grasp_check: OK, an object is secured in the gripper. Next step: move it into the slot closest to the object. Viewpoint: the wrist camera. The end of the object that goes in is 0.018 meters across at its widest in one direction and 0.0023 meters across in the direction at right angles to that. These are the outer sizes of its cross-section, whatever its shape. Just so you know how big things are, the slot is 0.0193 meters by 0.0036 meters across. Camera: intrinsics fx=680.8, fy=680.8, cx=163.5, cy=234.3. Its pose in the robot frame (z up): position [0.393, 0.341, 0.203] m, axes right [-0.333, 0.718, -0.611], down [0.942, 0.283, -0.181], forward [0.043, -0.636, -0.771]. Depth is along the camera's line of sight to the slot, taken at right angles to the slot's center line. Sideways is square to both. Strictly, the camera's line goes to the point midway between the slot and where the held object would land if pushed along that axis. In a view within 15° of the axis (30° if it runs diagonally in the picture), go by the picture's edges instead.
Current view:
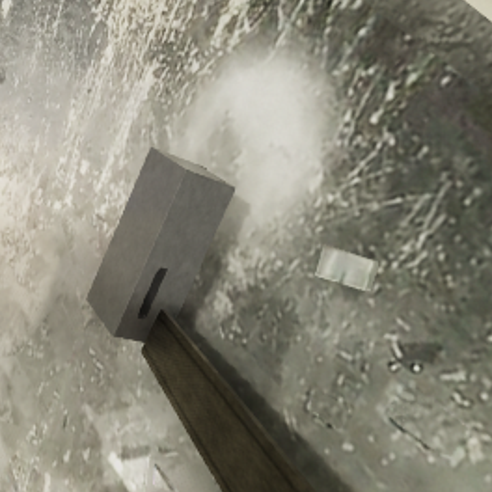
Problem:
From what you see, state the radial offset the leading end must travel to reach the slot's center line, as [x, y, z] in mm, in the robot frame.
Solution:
[-11.9, 0.2, 5.6]

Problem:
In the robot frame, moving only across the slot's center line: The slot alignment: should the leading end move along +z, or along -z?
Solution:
+z

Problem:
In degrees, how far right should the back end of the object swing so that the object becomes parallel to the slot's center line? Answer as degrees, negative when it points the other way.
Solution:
3

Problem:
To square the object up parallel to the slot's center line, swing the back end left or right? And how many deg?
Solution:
3° right

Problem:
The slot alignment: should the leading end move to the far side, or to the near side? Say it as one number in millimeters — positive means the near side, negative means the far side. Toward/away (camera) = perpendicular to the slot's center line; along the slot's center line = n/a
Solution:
10.4

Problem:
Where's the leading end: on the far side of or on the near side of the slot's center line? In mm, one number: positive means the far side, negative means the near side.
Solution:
10.4

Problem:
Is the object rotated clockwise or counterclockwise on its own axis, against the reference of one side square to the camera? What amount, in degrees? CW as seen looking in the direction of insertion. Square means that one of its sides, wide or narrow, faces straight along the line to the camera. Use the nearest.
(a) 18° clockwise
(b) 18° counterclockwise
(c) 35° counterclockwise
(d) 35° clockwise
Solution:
c

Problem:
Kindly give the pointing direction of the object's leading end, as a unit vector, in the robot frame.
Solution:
[-0.21, -0.91, -0.36]

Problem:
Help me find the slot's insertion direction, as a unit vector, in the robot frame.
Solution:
[-0.17, -0.93, -0.32]

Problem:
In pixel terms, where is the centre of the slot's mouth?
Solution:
(151, 293)

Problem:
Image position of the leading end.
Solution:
(152, 331)

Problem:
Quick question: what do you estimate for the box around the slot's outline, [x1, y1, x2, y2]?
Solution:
[138, 267, 166, 319]

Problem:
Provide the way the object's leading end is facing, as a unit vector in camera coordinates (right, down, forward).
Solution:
[-0.36, -0.39, 0.85]

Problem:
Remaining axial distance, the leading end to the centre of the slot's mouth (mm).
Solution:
2.4 mm

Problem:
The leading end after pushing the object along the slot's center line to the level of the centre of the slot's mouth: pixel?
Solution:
(150, 327)
